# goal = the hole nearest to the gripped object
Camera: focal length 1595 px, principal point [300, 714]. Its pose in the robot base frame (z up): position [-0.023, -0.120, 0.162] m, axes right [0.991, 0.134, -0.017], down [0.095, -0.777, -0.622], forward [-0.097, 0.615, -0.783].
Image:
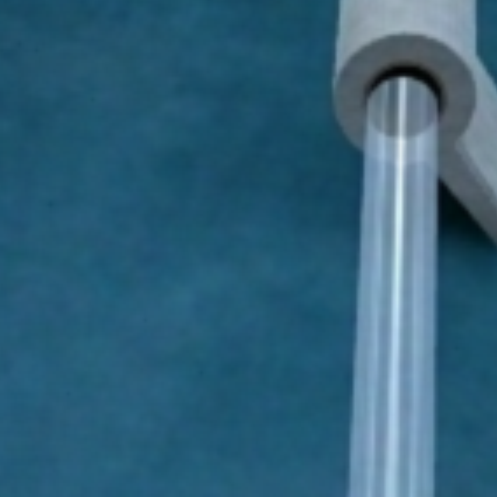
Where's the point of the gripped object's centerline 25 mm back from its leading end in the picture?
[399, 213]
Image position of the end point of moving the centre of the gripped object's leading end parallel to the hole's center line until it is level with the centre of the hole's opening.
[402, 106]
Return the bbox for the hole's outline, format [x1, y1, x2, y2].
[367, 65, 441, 134]
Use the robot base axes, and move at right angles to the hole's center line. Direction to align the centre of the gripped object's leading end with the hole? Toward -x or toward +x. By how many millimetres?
0 mm
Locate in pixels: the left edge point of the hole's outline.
[367, 100]
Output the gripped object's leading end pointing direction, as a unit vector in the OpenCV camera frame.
[0.05, -0.83, 0.56]
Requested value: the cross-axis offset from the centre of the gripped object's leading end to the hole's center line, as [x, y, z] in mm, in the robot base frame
[0.4, 0.0, 1.1]
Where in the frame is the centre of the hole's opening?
[404, 100]
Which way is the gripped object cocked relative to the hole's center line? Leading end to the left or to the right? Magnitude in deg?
left, 0.2°
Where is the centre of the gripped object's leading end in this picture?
[402, 108]
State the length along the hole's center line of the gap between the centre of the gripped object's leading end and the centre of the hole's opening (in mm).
0 mm
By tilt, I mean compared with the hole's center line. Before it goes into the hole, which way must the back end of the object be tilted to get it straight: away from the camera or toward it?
The back end must be tilted 4.3° toward the camera.
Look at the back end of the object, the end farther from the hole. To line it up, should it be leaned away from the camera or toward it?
Toward it
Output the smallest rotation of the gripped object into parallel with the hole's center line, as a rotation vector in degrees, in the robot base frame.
[-4, 0, 0]
